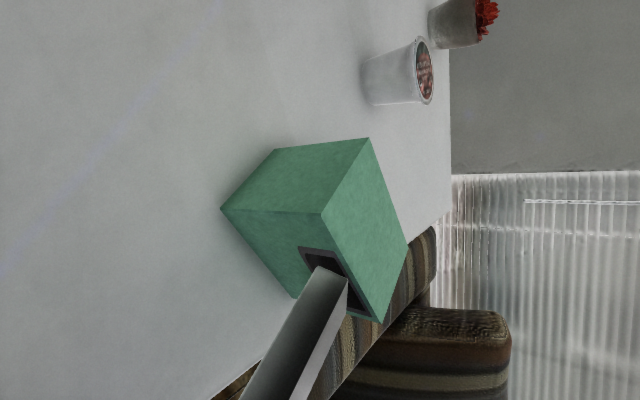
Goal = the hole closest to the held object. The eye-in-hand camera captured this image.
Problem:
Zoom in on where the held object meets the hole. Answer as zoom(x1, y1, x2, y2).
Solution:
zoom(240, 180, 460, 400)
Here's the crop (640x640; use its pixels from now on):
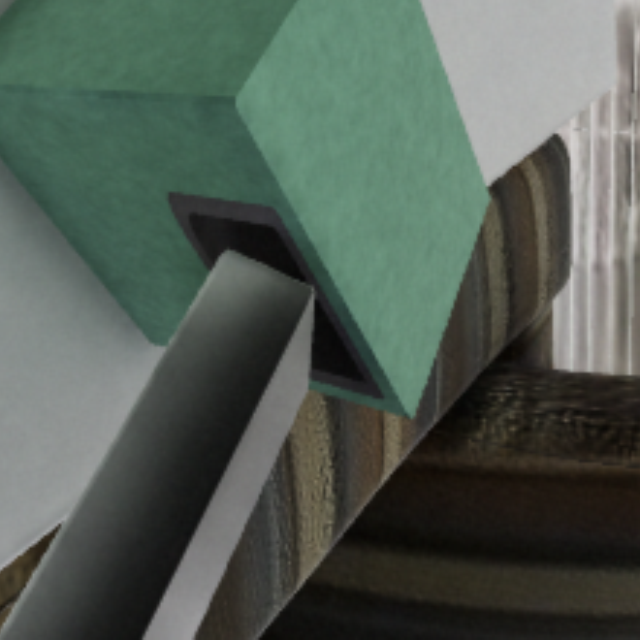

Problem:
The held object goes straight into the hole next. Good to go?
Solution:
Not yet. Twist the held object 24° anticlockwise, as seen from its rear end. Then guide it straight in.

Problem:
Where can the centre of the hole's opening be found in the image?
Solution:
[276, 301]

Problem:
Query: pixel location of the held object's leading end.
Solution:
[267, 319]

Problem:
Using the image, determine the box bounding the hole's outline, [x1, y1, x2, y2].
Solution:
[176, 210, 367, 383]

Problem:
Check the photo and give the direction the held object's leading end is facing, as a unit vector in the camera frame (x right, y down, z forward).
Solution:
[0.47, -0.69, 0.55]
